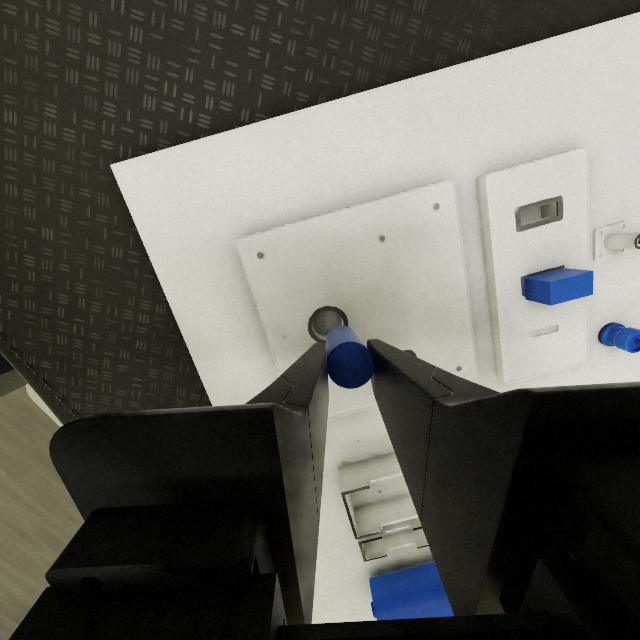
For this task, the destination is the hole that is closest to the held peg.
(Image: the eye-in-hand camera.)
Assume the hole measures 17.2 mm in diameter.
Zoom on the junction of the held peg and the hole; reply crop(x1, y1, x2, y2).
crop(280, 290, 410, 420)
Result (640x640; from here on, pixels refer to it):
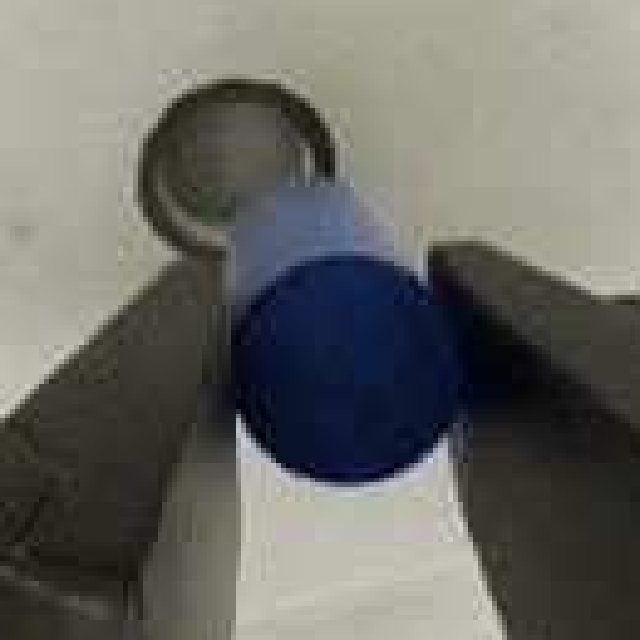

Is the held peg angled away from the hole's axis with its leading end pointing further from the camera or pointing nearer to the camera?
further

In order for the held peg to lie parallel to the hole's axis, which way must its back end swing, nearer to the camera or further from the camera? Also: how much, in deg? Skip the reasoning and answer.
further, 10°

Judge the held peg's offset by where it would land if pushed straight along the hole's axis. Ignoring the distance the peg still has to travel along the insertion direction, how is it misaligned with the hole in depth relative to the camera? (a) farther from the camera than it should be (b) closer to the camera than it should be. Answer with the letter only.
a

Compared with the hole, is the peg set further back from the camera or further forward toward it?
Further back

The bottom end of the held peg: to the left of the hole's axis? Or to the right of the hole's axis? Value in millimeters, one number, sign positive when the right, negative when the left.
4

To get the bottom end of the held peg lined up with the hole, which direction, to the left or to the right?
left
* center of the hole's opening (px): (236, 177)
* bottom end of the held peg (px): (303, 250)
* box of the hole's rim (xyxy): [158, 101, 314, 251]
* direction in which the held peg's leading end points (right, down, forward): [0.02, -0.09, 1.00]
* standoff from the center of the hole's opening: 9 mm
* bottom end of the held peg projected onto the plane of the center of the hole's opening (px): (293, 223)
